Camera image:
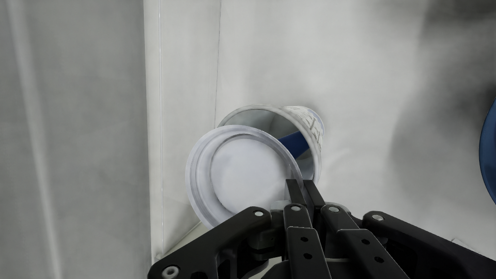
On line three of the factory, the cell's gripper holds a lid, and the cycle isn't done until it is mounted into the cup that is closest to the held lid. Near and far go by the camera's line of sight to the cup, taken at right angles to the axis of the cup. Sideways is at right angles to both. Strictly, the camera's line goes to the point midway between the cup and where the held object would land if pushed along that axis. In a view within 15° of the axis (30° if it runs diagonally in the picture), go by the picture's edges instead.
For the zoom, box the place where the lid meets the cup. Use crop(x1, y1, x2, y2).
crop(130, 49, 360, 279)
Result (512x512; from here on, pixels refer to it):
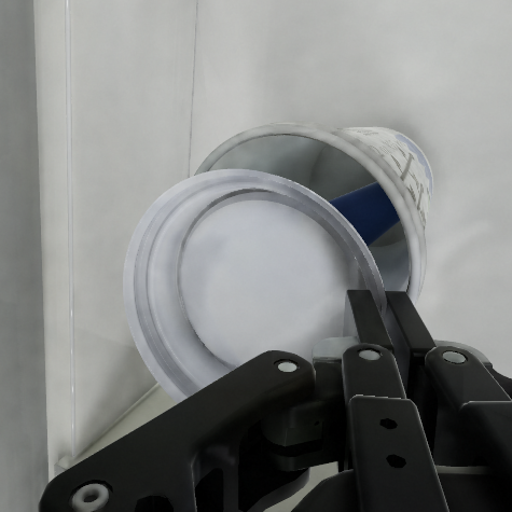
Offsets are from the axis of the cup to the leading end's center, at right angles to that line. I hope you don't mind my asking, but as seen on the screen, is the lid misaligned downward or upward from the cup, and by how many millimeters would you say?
Downward, 5.1 mm
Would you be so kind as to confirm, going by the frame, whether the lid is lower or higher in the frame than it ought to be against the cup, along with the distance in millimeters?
Lower, 5.1 mm
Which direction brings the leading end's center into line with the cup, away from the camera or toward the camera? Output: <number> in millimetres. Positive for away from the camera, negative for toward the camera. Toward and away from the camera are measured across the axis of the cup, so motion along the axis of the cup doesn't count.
-13.0
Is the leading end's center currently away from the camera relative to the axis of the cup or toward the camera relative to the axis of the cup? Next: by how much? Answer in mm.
Away, 13.0 mm
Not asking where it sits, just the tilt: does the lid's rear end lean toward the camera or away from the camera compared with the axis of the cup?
Toward
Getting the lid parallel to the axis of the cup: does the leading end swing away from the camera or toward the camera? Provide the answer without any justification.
Toward
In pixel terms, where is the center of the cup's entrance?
[288, 253]
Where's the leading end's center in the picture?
[267, 290]
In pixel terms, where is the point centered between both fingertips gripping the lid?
[373, 321]
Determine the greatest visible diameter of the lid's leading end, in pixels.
213 px
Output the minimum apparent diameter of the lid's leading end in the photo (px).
184 px
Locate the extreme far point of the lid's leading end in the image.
[201, 345]
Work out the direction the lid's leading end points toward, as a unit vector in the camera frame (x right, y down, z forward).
[0.38, -0.19, 0.91]
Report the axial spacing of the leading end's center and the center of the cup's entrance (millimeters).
5.2 mm
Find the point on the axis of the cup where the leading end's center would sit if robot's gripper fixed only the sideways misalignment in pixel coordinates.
[282, 258]
